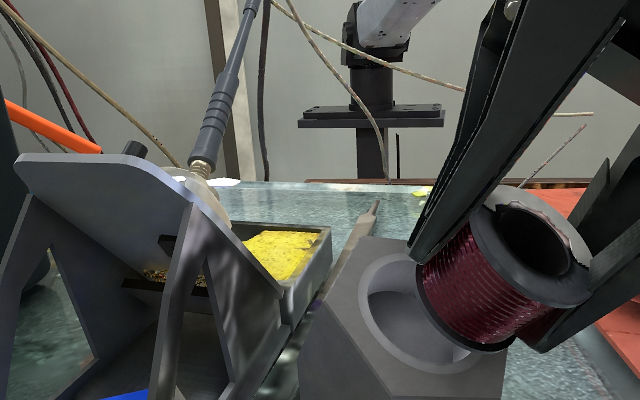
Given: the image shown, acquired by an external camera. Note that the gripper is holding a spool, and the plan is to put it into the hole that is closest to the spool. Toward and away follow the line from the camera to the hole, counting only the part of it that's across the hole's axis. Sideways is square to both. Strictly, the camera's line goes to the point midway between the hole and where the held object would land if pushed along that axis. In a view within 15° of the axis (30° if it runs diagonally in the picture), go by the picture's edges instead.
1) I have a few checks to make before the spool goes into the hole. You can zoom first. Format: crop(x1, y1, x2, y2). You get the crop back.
crop(230, 70, 560, 400)
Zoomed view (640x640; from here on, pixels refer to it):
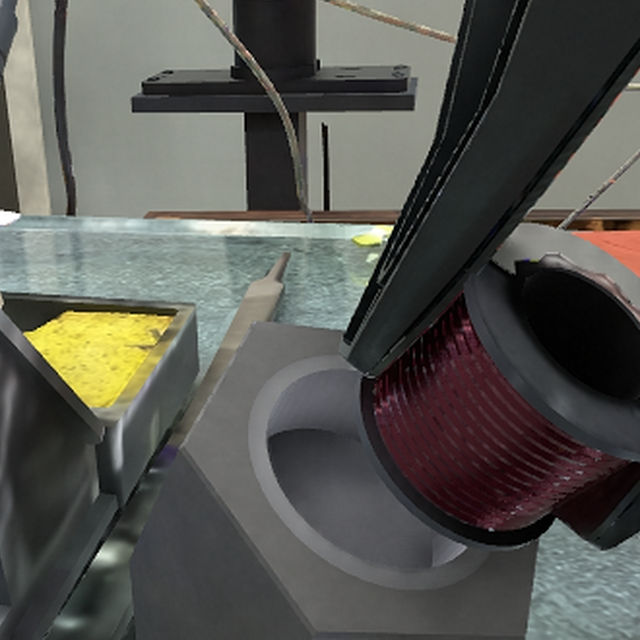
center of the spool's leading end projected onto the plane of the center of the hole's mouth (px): (425, 475)
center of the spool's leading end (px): (456, 437)
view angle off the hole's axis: 42 degrees
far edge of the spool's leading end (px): (499, 379)
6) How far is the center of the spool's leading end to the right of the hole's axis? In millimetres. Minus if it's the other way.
+6.4
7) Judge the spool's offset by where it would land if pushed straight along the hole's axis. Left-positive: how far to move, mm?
6.4 mm
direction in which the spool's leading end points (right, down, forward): [-0.35, 0.61, 0.71]
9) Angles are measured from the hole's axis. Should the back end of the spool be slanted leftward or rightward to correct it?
It should be slanted leftward.
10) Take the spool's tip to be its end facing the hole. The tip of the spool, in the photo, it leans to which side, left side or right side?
left
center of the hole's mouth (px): (375, 460)
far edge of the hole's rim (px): (424, 400)
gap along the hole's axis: 9.4 mm
